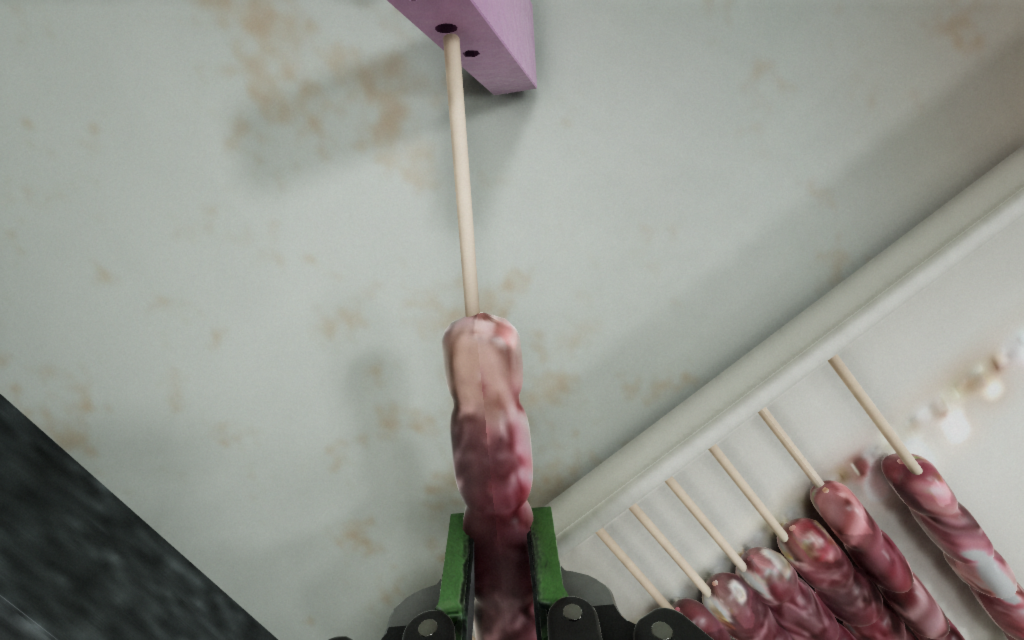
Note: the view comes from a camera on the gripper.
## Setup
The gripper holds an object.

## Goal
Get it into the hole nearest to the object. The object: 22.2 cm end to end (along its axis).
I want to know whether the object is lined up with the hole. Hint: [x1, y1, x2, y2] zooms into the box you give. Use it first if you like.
[380, 0, 540, 160]
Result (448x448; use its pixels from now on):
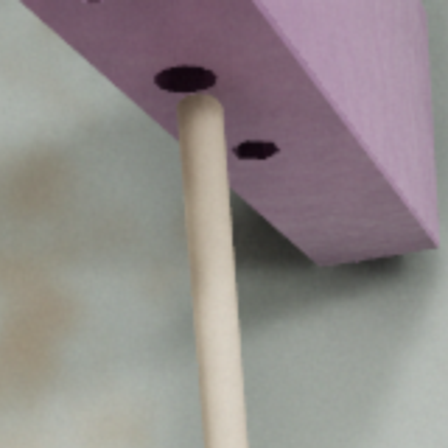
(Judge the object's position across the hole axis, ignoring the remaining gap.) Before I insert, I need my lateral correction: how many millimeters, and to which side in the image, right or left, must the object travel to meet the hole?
1.0 mm, left
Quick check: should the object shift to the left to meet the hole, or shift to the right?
It should shift to the left.
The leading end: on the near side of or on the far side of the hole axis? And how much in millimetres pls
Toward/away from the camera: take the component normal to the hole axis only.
1.5 mm to the far side
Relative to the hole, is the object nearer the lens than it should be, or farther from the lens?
Farther
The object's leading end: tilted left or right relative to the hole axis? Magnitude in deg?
0.3 degrees left
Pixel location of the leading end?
[198, 101]
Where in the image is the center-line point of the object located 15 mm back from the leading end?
[215, 277]
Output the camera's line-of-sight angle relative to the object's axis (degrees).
67.8
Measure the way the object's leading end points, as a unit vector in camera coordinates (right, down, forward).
[-0.08, -0.98, -0.19]
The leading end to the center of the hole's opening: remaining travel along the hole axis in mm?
1.2 mm
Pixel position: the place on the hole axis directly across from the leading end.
[187, 94]
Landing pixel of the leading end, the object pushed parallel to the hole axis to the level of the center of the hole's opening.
[197, 86]
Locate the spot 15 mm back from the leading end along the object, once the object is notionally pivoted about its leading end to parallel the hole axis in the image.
[214, 278]
